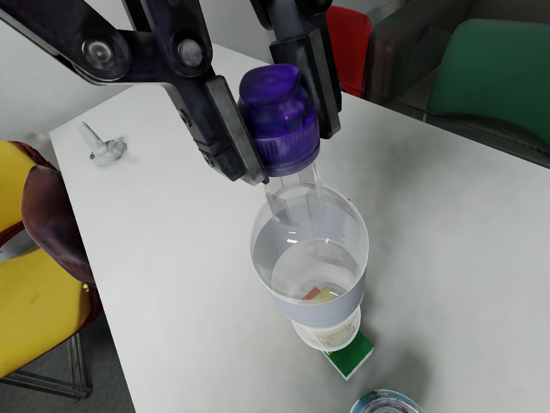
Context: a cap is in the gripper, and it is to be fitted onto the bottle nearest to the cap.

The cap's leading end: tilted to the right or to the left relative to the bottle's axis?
Left
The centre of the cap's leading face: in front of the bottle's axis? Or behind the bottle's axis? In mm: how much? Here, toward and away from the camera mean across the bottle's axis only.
2.3 mm behind
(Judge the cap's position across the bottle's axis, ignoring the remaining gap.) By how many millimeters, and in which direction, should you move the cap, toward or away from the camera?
2.3 mm toward the camera
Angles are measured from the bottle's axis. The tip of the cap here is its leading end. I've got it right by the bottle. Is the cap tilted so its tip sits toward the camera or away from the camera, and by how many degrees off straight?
Tip toward the camera, 2.5°
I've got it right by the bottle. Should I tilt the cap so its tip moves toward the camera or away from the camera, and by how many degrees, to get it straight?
Tip away from the camera, 2.5°
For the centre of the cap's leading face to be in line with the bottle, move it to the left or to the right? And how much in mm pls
1.3 mm right
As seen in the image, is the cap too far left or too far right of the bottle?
Too far left
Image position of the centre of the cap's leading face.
(280, 149)
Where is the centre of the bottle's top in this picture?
(290, 177)
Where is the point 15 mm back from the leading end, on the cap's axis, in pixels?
(273, 116)
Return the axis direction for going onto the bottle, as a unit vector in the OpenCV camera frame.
[0.22, 0.59, 0.78]
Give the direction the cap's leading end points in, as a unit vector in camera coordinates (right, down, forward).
[0.17, 0.64, 0.75]
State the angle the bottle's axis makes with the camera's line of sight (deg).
43.9
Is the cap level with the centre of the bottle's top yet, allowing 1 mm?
No
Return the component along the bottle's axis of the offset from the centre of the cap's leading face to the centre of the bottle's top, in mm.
14.9
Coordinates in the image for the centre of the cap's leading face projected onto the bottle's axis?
(284, 152)
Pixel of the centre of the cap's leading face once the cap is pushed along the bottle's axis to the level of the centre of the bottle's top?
(287, 174)
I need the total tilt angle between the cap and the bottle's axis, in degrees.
4.0
